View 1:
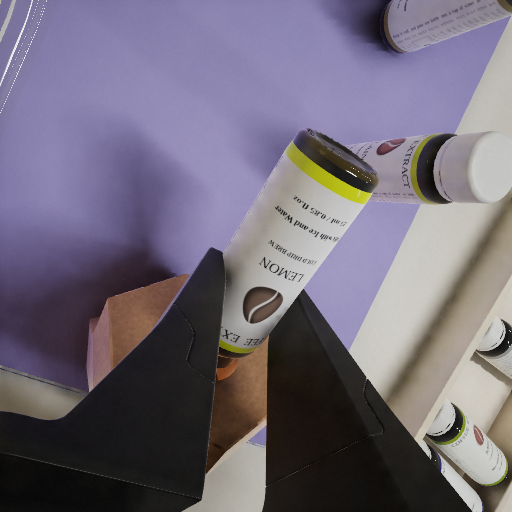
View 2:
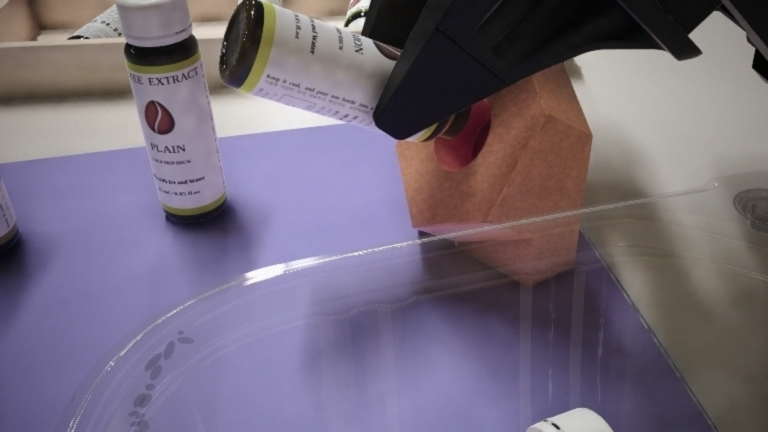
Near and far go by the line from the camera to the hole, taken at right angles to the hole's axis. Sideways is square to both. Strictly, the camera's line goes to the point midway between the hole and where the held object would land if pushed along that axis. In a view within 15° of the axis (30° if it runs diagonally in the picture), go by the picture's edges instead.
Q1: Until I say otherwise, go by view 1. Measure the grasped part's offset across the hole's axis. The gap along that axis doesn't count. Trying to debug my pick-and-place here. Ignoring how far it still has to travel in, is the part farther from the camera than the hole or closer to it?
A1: Closer
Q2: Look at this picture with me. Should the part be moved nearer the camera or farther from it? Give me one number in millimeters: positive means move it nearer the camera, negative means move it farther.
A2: -4.2 mm
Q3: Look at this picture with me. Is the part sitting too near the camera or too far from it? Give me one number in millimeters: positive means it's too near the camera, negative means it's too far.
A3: +4.2 mm
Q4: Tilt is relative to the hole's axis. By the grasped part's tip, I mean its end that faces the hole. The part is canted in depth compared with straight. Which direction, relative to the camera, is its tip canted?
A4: Toward the camera
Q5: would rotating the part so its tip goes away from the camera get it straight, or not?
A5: yes
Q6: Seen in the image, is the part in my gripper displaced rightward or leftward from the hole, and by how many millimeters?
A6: Rightward, 2.1 mm
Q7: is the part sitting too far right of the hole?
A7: yes
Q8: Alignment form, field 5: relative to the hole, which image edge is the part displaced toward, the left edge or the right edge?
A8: Right edge
